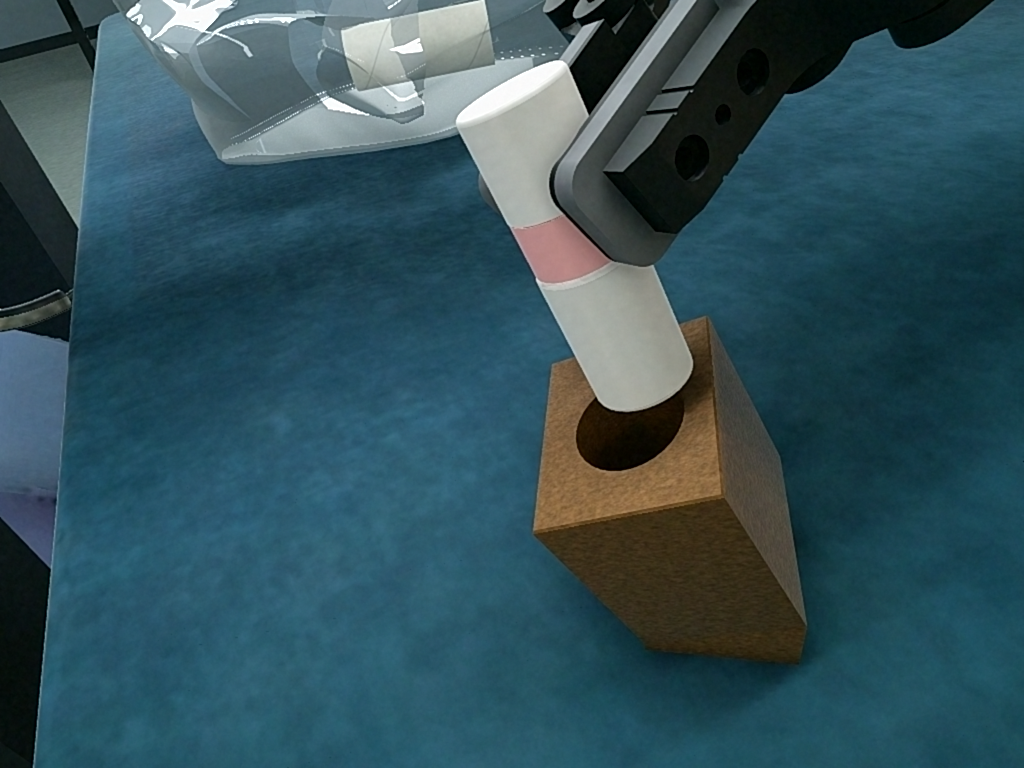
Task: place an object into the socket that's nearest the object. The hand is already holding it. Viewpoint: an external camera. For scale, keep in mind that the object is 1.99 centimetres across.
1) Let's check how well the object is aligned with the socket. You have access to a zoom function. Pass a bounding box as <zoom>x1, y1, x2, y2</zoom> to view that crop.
<zoom>470, 0, 1000, 530</zoom>
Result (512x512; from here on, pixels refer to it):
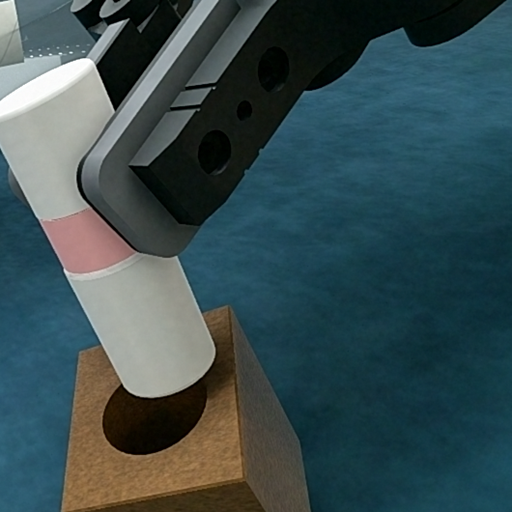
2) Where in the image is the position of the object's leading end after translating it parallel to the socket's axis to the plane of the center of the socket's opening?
[178, 381]
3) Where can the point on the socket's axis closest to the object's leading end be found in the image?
[143, 393]
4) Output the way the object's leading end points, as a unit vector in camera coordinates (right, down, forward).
[0.45, 0.76, 0.48]
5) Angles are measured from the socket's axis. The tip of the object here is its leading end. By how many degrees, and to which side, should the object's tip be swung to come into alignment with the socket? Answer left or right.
6.6 degrees, right
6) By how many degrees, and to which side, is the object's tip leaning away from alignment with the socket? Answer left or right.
6.6 degrees, left
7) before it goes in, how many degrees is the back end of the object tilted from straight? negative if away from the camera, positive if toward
-9.5°
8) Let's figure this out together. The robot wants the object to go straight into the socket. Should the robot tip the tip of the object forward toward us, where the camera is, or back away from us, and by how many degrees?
Back away from us, 9.5 degrees.
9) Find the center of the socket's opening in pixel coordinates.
[152, 407]
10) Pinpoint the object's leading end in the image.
[169, 367]
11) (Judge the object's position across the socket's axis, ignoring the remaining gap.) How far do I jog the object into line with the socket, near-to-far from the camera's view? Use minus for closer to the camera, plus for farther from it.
-2 mm
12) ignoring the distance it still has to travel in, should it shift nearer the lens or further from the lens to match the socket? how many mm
nearer the lens, 2 mm
